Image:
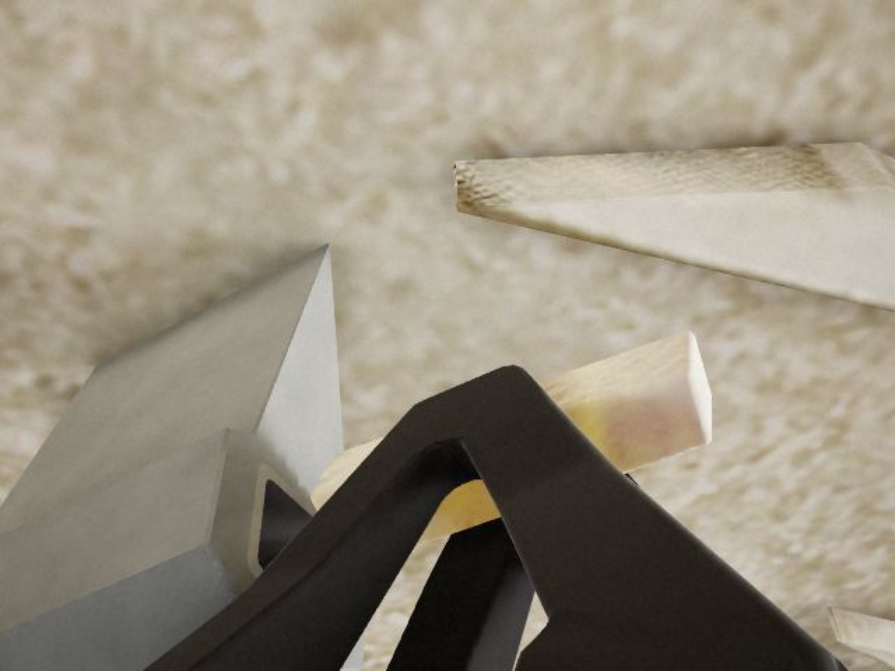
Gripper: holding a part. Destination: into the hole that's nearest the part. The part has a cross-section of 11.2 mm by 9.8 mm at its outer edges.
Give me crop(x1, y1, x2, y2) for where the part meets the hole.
crop(200, 221, 650, 671)
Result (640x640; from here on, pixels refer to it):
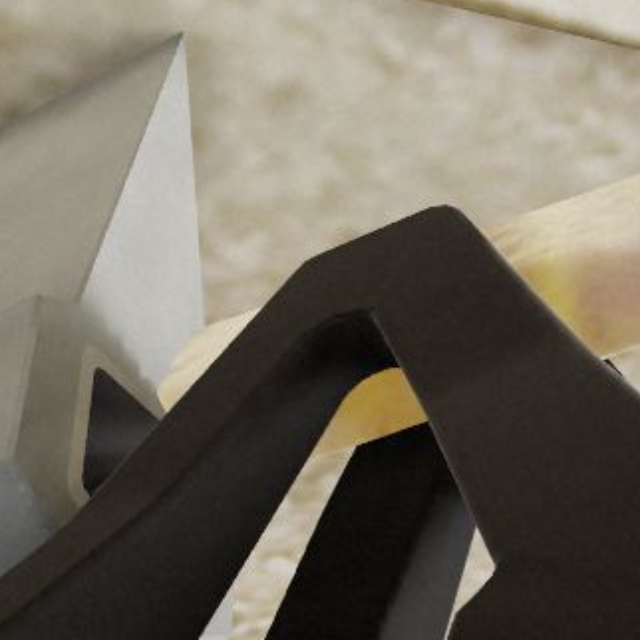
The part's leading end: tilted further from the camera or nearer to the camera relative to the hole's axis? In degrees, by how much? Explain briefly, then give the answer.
If it were straight, the part would be seen about 62° from end-on
It's seen about 57° from end-on
Its back end leans 62 - 57 = 5° nearer to the camera, so its leading end points further from the camera
So: 5° further
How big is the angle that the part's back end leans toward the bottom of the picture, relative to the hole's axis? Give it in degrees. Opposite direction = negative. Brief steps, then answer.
Leading end at (198, 413)
30 mm back along its center line: (511, 304)
If it were straight, that would be at (512, 280)
The difference has a component of 22.2 px toward the bottom of the picture
At about 12.97 px/mm, that's 22.2 / 12.97 = 1.7 mm
Its back end leans asin(1.7 / 30) = 3° that way, so its leading end points toward the top of the picture
So: +3
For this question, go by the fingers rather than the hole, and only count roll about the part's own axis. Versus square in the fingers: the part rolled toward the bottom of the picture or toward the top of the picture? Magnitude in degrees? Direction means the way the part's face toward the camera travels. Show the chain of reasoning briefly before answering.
Across its leading end, its midline runs from (164, 361) to (230, 464)
Square in the fingers, that would run from (161, 367) to (233, 457)
So it's rolled about 10° toward the top of the picture
So: 10° up
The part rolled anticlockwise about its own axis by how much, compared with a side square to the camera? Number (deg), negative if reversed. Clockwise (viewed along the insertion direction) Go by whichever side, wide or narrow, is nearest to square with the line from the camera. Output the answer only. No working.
+25
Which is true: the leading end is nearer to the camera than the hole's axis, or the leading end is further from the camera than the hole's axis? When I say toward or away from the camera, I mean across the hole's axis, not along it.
further
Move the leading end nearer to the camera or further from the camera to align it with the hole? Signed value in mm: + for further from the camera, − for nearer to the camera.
-3.4
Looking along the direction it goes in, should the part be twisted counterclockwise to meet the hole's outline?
Yes.
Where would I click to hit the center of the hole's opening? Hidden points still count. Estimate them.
(139, 467)
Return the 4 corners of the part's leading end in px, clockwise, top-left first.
(185, 331), (248, 431), (211, 499), (143, 393)
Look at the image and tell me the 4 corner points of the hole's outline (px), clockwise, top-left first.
(95, 362), (192, 450), (183, 573), (78, 487)
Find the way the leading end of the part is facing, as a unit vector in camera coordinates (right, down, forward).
[-0.85, 0.35, 0.40]
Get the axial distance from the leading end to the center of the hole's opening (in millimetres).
5.2
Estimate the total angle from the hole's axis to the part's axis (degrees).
6
